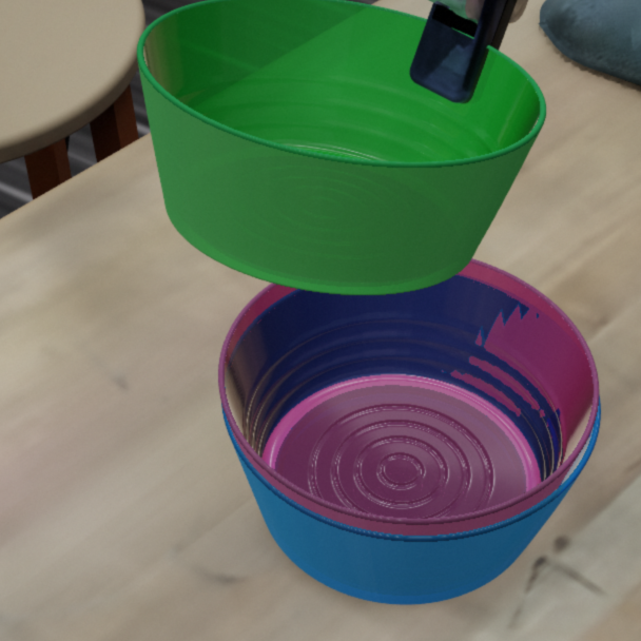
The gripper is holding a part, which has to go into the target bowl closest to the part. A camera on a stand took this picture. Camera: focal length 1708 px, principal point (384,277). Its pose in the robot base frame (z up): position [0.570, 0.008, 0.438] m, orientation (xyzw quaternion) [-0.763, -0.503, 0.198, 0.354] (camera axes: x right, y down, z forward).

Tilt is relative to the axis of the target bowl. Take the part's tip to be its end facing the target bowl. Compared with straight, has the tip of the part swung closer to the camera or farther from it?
closer
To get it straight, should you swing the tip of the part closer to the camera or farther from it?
farther
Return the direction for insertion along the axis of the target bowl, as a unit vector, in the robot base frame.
[0.00, 0.00, -1.00]
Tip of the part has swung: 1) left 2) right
1
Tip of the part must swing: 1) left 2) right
2
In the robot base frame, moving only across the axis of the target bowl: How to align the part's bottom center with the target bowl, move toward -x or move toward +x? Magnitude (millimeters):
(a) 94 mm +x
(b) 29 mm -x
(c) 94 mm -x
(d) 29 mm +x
d
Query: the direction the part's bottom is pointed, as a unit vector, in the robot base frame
[0.16, -0.20, -0.97]
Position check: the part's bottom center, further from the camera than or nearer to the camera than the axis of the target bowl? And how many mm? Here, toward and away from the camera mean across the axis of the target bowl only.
Further, 17 mm
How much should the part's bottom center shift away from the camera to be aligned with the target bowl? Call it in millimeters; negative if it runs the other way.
-17
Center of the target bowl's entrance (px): (408,373)
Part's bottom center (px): (321,222)
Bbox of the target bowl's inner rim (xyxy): [224, 251, 591, 516]
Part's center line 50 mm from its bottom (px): (346,69)
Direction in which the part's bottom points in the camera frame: [-0.17, 0.86, 0.48]
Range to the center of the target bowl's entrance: 53.5 cm
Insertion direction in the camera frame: [-0.05, 0.74, 0.67]
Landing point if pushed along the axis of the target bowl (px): (317,328)
